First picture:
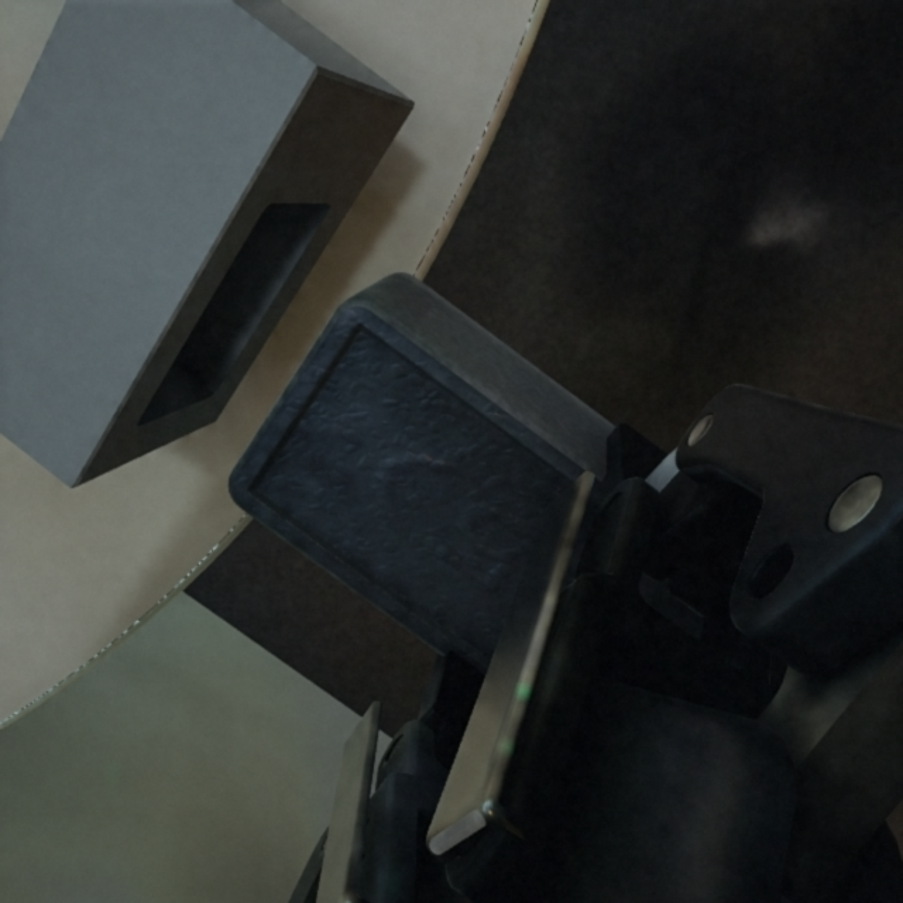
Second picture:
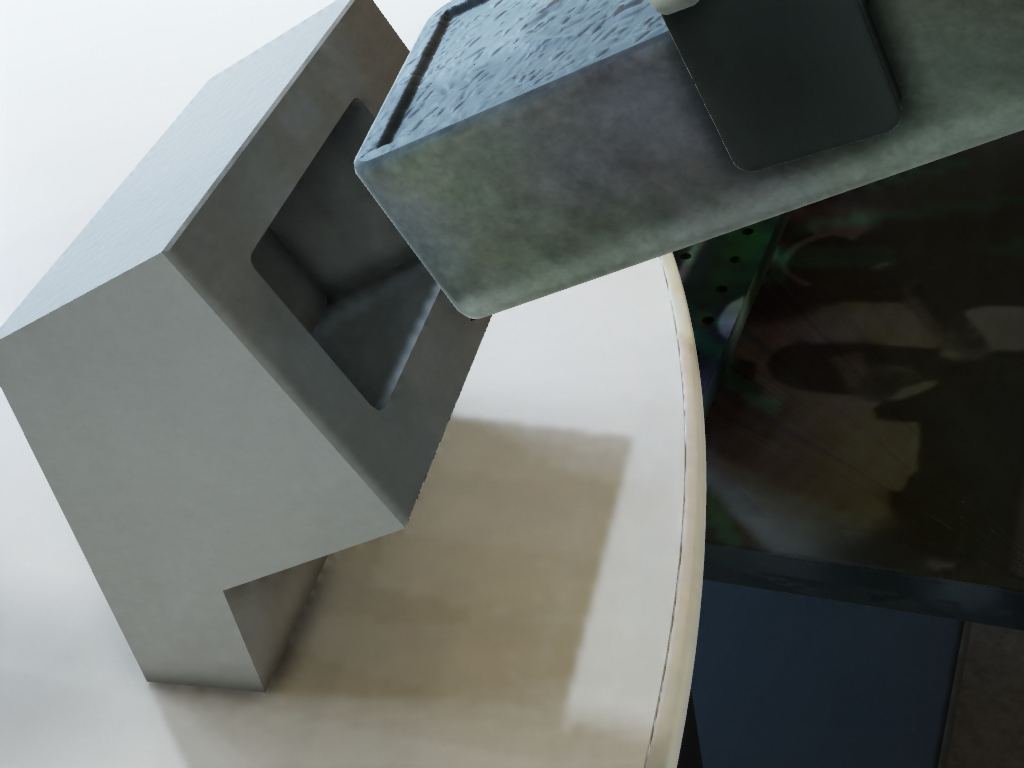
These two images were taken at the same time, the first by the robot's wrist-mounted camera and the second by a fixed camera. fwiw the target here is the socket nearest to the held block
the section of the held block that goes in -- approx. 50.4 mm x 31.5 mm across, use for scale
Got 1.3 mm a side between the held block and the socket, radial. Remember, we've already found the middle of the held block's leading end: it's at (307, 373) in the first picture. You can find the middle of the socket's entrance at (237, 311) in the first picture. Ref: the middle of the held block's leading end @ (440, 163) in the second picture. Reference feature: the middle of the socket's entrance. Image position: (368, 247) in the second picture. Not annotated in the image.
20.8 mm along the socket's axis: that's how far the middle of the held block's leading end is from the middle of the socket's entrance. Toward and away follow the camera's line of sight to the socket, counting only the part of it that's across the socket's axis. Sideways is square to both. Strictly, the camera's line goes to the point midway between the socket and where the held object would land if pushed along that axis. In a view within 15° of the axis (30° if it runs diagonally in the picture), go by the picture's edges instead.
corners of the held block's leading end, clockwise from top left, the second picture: (424, 14), (519, 157), (458, 324), (343, 170)
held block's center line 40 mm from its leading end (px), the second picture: (659, 70)
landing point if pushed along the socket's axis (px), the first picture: (225, 310)
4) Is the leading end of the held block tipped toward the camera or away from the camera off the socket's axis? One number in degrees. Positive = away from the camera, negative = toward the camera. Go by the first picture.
-4
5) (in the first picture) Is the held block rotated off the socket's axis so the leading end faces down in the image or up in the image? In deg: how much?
down, 1°
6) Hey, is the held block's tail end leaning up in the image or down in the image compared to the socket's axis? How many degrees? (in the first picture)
up, 1°
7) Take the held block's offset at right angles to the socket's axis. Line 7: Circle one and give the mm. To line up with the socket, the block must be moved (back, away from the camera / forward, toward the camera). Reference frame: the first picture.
Back, away from the camera, 6.9 mm
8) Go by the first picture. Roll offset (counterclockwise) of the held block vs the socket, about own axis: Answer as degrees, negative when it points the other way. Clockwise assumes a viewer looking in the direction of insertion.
+3
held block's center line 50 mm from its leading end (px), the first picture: (510, 523)
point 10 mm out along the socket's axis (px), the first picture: (275, 341)
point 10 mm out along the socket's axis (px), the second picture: (412, 225)
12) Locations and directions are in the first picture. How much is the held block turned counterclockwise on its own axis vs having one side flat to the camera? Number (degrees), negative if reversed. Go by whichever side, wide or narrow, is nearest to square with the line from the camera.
+24
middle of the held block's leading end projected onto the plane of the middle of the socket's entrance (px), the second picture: (346, 211)
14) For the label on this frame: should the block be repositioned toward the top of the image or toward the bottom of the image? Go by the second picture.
Bottom
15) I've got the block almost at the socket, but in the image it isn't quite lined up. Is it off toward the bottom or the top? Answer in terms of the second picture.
top
